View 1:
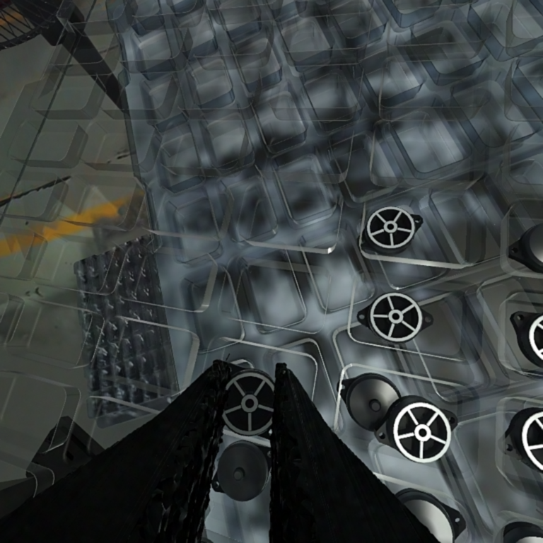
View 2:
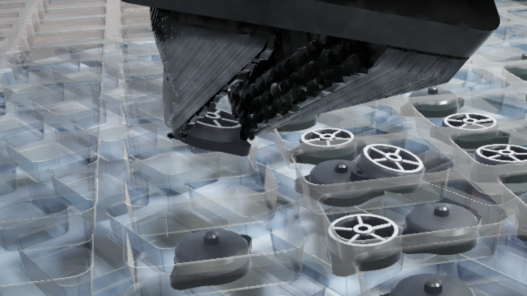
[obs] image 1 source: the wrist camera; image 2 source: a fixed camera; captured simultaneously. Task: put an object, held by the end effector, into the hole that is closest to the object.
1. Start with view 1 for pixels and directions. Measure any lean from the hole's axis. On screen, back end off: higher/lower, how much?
Lower, 8.0°

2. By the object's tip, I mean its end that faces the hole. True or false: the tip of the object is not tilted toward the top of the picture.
False

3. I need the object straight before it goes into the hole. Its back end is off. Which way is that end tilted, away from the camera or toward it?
Toward the camera.

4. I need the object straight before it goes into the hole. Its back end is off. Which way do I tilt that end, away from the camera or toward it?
Away from the camera.

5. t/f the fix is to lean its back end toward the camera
false

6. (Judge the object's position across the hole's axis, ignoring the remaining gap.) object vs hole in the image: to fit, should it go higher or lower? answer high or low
high

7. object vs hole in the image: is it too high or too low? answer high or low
low
